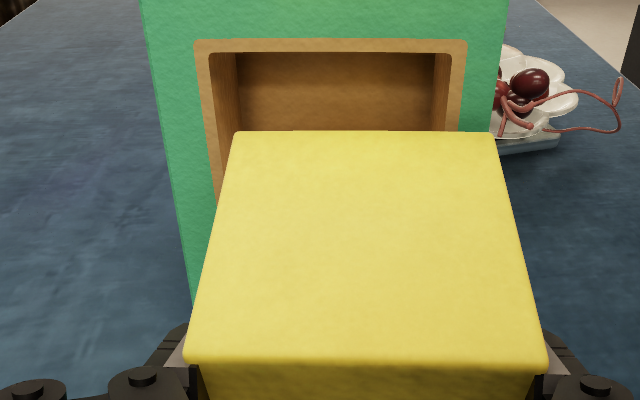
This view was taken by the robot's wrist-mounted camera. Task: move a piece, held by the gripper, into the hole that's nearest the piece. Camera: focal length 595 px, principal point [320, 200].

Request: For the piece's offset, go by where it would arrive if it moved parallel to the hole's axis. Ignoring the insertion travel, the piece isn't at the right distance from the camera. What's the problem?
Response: It's too far from the camera.
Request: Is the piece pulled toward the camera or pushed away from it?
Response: pushed
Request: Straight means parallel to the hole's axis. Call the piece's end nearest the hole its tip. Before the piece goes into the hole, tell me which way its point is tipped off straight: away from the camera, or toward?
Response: Toward
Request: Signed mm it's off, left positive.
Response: -10.5 mm
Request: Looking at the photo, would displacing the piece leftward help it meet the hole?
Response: Yes
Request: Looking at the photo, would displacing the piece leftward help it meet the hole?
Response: Yes
